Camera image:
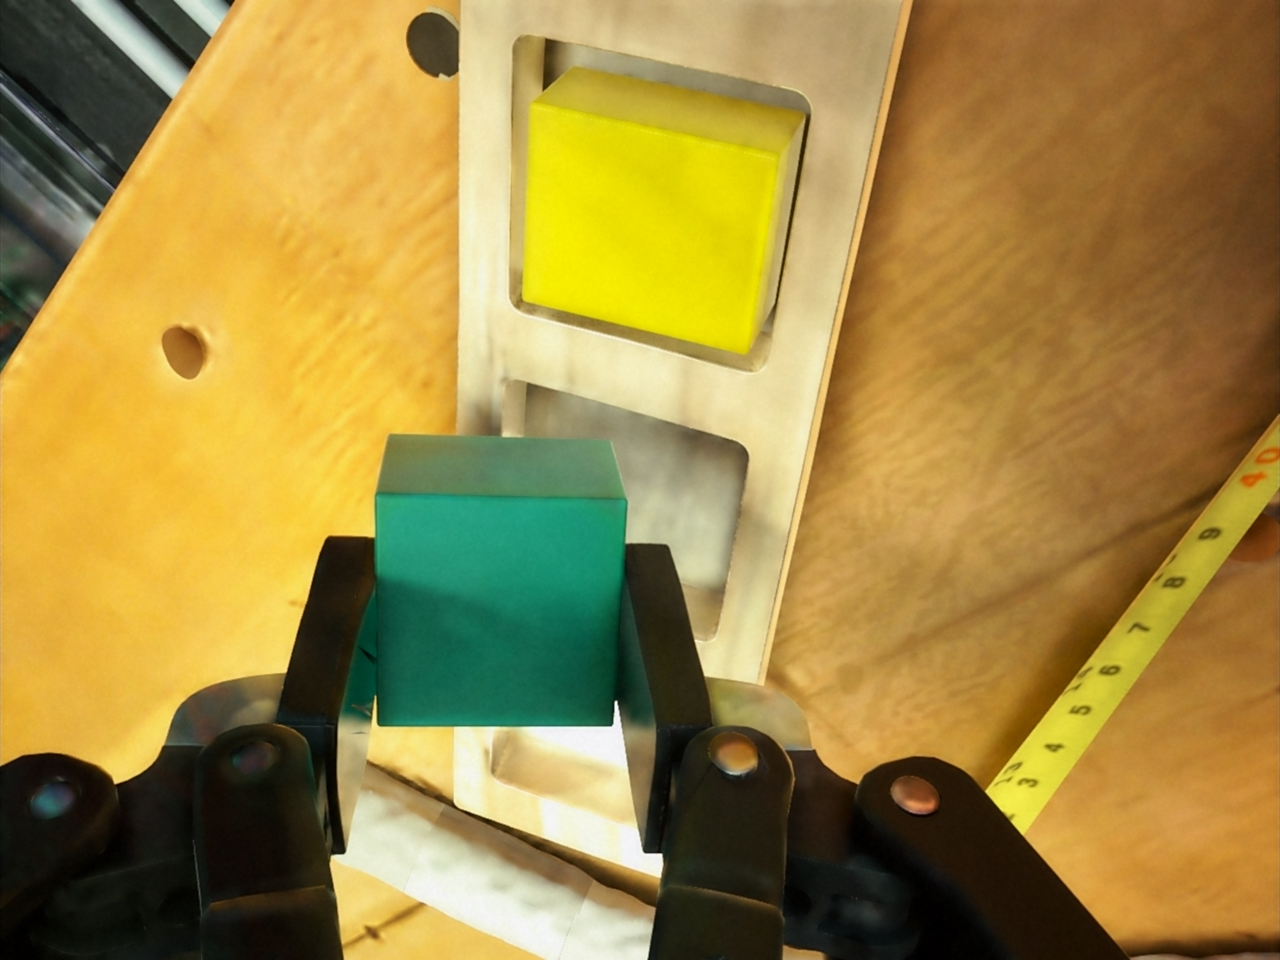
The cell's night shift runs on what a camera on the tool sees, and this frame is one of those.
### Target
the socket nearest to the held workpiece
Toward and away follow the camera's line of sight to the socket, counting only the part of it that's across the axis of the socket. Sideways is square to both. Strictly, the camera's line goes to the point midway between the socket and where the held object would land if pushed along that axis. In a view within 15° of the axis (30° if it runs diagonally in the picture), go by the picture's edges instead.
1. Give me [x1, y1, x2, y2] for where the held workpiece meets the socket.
[150, 40, 860, 750]
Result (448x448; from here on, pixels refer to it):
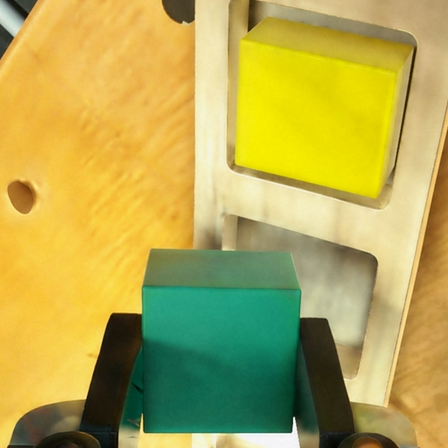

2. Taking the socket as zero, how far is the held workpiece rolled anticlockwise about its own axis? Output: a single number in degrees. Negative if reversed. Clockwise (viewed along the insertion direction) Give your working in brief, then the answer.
Across its leading end, its midline runs from [149, 316] to [288, 319]
Matched to the socket, that would run from [149, 312] to [287, 323]
So it's rolled about 4° anticlockwise
Final answer: +4

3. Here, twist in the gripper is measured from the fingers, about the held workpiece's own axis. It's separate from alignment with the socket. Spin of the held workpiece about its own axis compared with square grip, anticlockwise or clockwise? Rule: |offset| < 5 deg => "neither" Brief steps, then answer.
Across its leading end, its midline runs from [149, 316] to [288, 319]
Square in the fingers, that would run from [149, 316] to [288, 319]
So it's rolled about 0°
Final answer: neither

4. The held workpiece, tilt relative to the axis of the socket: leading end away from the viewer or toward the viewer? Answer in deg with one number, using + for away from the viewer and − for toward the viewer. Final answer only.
+25

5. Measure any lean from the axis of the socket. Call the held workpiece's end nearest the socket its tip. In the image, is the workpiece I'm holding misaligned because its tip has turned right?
No

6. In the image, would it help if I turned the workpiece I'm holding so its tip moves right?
Yes
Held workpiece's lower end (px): [219, 317]
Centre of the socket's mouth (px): [292, 300]
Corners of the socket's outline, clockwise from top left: [223, 211], [380, 255], [356, 382], [218, 338]
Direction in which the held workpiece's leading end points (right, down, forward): [-0.11, -0.36, 0.93]
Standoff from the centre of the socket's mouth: 13.3 mm
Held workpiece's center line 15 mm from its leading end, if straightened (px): [191, 357]
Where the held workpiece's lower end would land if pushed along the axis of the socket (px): [242, 286]
